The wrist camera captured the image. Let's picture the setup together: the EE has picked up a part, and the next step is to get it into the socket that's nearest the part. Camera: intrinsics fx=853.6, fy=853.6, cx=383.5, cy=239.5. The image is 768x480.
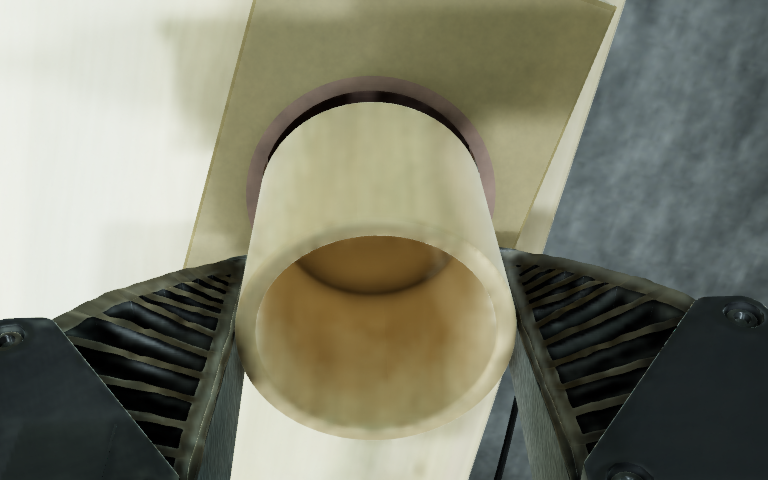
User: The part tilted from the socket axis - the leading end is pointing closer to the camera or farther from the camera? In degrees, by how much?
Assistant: 8.1° closer

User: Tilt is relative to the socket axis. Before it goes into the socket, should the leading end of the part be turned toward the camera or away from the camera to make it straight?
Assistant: away

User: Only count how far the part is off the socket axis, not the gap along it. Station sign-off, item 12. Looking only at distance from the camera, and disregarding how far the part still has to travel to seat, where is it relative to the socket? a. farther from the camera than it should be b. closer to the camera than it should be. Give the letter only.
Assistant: b

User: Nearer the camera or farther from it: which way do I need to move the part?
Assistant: Farther from it.

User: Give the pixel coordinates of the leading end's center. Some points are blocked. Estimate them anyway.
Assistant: x=371, y=204

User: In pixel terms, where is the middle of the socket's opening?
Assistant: x=371, y=199

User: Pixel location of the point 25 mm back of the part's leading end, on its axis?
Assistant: x=373, y=255

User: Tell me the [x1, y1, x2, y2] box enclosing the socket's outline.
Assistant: [260, 91, 480, 297]

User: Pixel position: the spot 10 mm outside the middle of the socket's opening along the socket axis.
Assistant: x=372, y=213

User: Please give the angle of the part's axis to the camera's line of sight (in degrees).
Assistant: 29.5

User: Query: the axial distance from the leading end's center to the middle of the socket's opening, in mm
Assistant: 5.1

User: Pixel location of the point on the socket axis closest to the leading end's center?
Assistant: x=371, y=206

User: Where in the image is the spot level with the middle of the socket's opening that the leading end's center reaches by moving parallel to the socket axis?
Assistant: x=371, y=197

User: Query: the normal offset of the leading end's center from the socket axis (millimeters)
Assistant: 0.7
